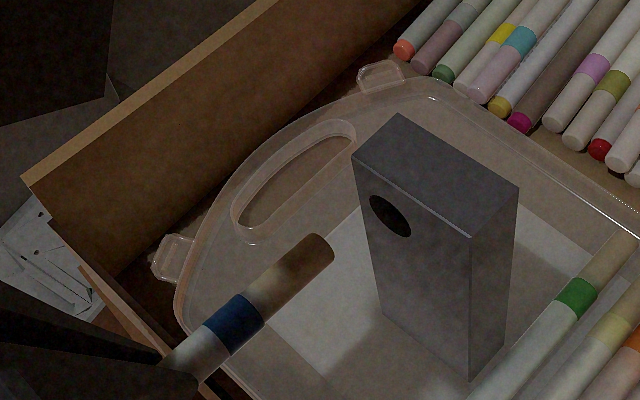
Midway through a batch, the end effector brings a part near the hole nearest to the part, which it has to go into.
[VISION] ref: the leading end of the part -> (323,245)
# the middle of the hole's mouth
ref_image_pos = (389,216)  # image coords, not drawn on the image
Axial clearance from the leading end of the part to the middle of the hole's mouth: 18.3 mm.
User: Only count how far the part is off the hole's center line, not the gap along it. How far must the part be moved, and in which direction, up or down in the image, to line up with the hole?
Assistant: 6.8 mm down
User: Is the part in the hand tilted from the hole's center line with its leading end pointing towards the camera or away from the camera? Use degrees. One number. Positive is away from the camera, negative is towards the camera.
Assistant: 5
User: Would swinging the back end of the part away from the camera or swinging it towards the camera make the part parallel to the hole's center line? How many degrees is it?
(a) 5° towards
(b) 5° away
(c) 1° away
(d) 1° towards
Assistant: b
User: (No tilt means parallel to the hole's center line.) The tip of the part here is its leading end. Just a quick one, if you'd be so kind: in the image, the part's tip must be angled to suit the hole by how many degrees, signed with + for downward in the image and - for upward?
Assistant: -2°
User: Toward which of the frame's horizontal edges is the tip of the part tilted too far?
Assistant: Toward the bottom edge
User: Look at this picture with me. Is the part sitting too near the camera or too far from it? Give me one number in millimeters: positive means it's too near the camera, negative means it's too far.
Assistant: -2.7 mm
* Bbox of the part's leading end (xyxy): [310, 231, 336, 259]
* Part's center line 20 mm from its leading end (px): (268,294)
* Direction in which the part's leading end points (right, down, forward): [0.70, -0.60, 0.39]
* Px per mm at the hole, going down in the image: 3.7
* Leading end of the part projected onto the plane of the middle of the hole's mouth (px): (369,200)
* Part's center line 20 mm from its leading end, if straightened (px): (269,297)
